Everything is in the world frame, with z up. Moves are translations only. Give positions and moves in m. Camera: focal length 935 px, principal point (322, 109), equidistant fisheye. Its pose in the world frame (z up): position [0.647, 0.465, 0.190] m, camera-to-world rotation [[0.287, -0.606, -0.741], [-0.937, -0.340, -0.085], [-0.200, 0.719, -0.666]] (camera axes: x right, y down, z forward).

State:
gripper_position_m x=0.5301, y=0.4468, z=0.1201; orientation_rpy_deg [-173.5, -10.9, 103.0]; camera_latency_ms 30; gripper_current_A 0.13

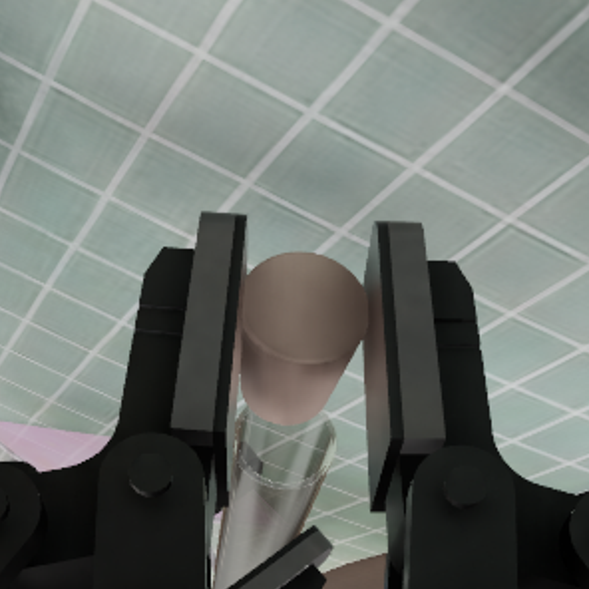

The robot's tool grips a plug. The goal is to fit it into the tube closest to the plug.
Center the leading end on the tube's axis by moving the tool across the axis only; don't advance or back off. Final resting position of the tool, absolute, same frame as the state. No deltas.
x=0.5304, y=0.4445, z=0.1245

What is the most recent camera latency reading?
30 ms

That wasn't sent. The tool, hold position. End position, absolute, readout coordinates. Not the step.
x=0.5301, y=0.4468, z=0.1201
